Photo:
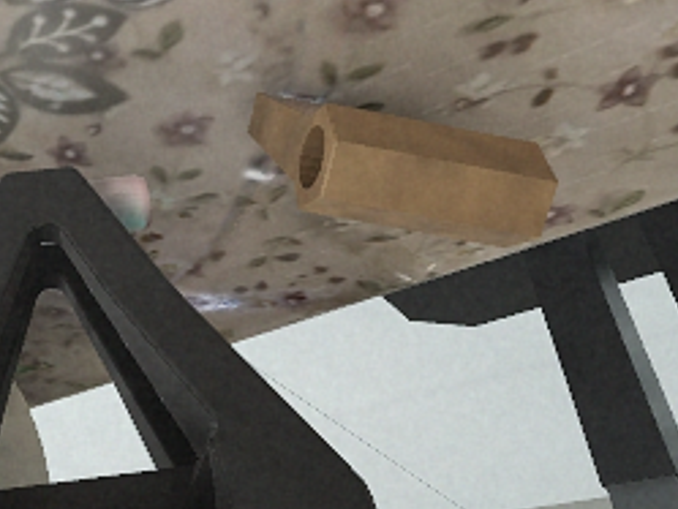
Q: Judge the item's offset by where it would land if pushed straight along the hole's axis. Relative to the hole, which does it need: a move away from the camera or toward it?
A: toward
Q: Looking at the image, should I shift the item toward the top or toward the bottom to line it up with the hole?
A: Shift it toward the top of the image.
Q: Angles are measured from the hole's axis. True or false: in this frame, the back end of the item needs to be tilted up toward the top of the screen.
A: True
